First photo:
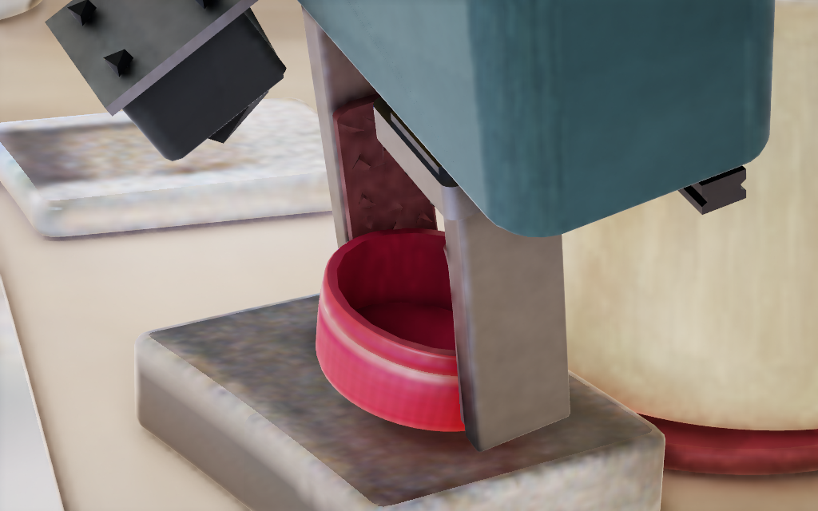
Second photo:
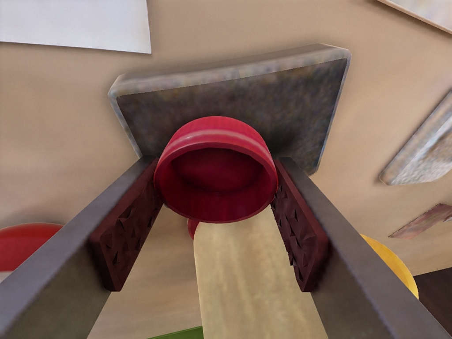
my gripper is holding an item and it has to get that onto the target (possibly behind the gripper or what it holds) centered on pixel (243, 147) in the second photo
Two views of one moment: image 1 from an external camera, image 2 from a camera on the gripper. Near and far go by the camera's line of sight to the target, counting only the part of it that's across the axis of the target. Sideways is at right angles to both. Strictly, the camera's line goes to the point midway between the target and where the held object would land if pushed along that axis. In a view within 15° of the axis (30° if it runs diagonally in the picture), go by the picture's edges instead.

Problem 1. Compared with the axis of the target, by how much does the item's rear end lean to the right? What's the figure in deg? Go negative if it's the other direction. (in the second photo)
-13.5
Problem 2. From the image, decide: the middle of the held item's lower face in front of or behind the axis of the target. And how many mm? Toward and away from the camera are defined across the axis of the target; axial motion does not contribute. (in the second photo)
In front, 5.5 mm
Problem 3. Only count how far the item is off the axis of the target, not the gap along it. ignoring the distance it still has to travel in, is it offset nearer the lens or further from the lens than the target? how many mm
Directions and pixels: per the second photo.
nearer the lens, 5.5 mm
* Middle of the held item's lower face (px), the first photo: (422, 370)
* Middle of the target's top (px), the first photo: (394, 378)
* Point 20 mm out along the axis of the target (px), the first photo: (397, 277)
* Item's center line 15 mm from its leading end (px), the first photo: (438, 300)
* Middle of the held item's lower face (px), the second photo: (218, 158)
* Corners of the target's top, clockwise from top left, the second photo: (103, 91), (357, 49), (317, 177), (166, 213)
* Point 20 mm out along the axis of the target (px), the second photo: (259, 177)
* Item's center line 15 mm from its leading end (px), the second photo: (216, 186)
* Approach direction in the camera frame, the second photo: [-0.23, -0.63, 0.74]
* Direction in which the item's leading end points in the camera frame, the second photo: [0.01, -0.69, 0.73]
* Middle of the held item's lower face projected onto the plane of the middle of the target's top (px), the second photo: (214, 149)
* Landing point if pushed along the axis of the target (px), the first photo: (421, 405)
